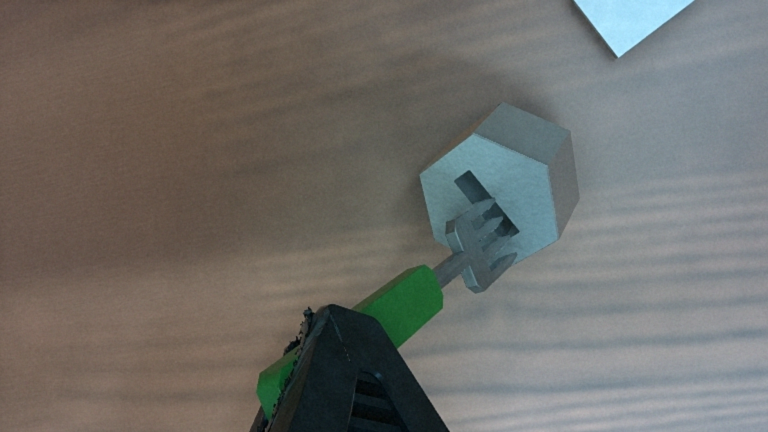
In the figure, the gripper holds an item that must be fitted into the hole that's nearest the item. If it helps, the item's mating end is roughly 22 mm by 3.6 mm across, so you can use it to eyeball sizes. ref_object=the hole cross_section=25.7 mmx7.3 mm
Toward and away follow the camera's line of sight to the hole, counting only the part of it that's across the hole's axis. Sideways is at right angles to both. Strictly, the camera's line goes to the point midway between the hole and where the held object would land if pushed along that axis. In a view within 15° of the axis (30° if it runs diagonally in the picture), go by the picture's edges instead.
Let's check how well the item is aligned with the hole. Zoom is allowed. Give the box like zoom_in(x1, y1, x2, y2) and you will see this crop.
zoom_in(300, 10, 670, 380)
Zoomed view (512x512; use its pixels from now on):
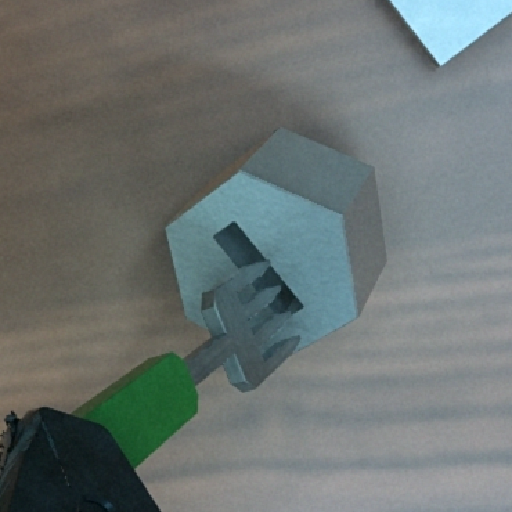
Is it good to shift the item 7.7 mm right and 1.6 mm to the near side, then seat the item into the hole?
Not yet. That move goes the wrong way. Tilt the item's back end 8.2 degrees right and 7.2 degrees to the far side, pivoting on its leading end. Roll it 13.7 degrees counterclockwise, as seen from its back end. Move the item 7.7 mm left and 1.6 mm to the near side. Then push it straight in.
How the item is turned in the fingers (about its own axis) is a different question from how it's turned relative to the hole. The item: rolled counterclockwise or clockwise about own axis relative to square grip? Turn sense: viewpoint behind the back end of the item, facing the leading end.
clockwise
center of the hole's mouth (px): (258, 271)
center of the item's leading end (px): (279, 301)
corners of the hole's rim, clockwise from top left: (212, 236), (234, 220), (305, 307), (281, 321)
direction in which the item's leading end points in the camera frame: [0.49, -0.26, 0.83]
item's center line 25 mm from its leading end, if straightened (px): (242, 356)
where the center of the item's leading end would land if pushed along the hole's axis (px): (282, 295)
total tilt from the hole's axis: 10.9 degrees
